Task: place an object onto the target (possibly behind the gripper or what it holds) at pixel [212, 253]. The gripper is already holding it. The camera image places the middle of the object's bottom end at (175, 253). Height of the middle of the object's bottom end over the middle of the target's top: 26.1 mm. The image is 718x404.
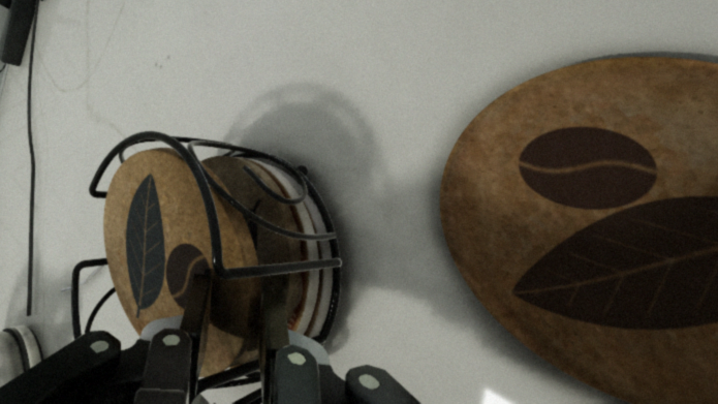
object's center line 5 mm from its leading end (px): (167, 257)
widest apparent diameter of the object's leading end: 228 px
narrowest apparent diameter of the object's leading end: 133 px
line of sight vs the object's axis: 53.6°
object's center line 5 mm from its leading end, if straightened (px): (166, 254)
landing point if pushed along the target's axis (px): (217, 252)
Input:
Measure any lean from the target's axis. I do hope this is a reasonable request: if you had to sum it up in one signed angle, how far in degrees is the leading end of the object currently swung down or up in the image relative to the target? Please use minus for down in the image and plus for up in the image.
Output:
+16.5°
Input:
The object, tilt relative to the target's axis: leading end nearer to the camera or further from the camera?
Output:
further
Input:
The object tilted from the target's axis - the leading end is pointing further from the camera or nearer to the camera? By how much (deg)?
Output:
1.5° further
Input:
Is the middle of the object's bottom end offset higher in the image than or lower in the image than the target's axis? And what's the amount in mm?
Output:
0.6 mm higher
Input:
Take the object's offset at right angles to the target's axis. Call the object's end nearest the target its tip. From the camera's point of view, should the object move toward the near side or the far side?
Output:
Toward the far side.
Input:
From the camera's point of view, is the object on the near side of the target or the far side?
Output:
The near side.
